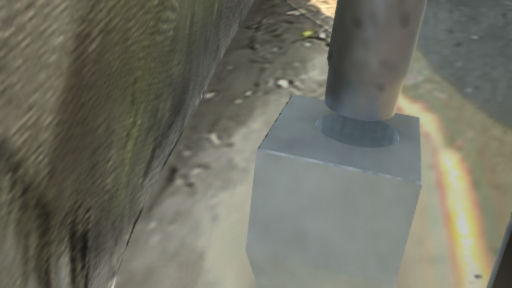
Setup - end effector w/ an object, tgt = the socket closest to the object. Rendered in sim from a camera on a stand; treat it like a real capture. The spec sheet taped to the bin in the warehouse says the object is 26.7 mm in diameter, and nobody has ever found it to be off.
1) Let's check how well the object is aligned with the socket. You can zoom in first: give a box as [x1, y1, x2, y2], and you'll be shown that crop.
[230, 0, 480, 250]
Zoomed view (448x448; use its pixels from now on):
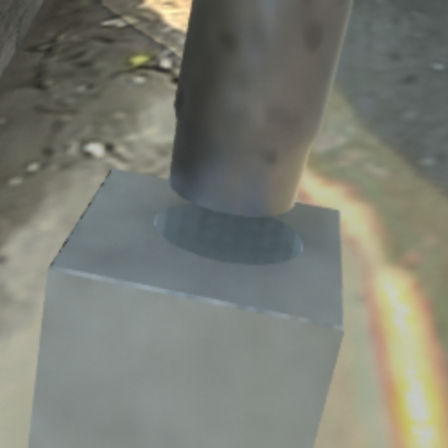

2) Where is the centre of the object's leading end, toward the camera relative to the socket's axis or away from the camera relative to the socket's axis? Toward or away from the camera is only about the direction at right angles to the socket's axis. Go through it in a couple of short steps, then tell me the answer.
Leading end at [231, 190], socket at [228, 231]
Gap along the axis ≈ 7.8 mm
Pushed straight in, it lands at [224, 227]
Its miss has a component of 3.7 px away from the camera
Scale that way ≈ 1.97 px/mm
Offset = 3.7 / 1.97 = 1.9 mm
Answer: away

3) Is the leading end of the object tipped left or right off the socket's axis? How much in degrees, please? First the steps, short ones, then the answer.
Leading end at [231, 190]
30 mm back along its center line: [264, 33]
If it were straight, that would be at [261, 32]
The difference has a component of 2.6 px right
At about 5.77 px/mm, that's 2.6 / 5.77 = 0.5 mm
Its tail end leans asin(0.5 / 30) = 1° that way, so its leading end points left
Answer: 1 degree left
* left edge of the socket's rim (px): [154, 218]
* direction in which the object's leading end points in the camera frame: [-0.11, 0.89, 0.45]
